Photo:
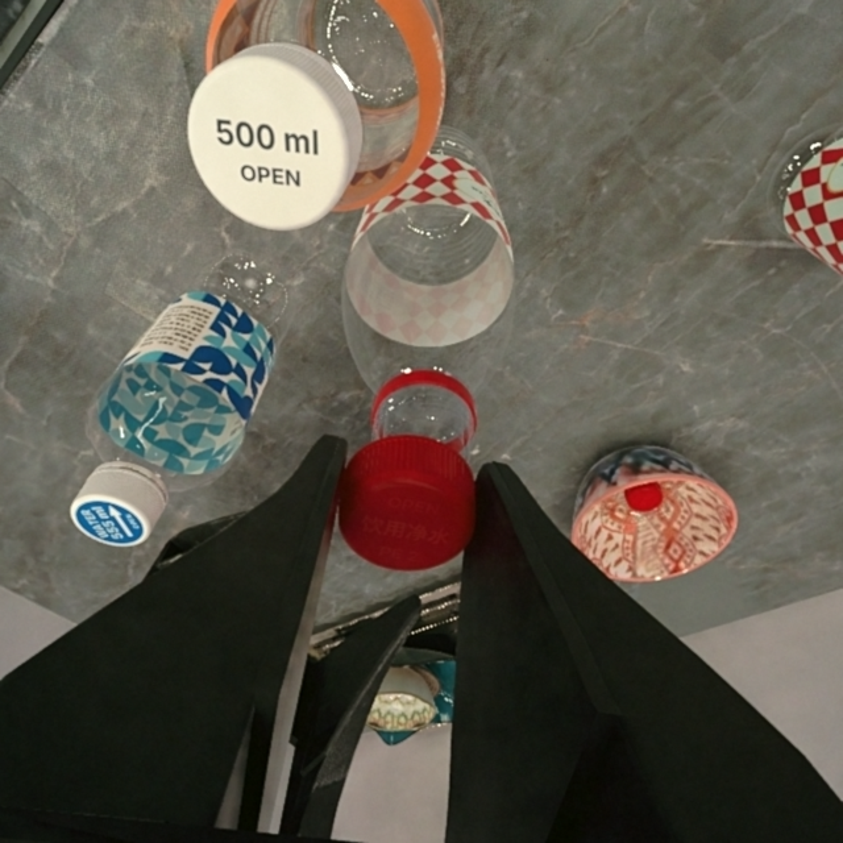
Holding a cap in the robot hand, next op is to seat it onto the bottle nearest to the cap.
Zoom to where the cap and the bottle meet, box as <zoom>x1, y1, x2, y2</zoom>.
<zoom>250, 340, 570, 660</zoom>
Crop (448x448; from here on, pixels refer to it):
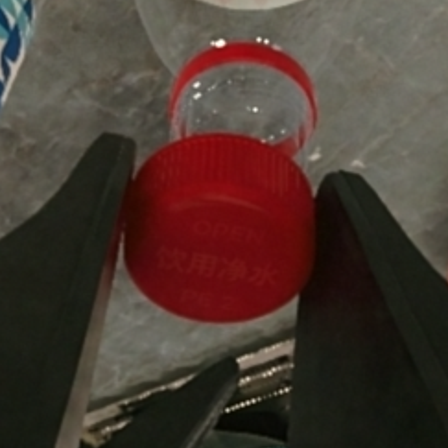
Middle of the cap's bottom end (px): (221, 206)
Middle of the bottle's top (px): (241, 159)
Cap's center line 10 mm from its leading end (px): (218, 252)
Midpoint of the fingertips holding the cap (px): (216, 232)
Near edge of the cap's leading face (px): (224, 132)
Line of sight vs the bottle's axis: 42°
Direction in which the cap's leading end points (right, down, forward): [0.02, -0.58, 0.82]
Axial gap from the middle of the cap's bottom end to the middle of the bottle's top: 19 mm
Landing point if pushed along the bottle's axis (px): (226, 126)
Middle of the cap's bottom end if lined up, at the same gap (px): (237, 240)
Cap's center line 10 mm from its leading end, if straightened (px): (218, 255)
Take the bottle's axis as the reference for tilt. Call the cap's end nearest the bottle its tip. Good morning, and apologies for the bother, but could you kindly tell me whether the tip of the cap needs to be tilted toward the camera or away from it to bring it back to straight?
Toward
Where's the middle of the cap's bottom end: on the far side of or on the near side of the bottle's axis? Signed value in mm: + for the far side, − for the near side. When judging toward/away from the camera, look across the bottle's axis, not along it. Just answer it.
-8
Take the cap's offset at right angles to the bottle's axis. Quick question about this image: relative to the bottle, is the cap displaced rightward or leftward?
It's displaced leftward.
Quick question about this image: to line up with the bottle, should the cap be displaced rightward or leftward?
It should be displaced rightward.
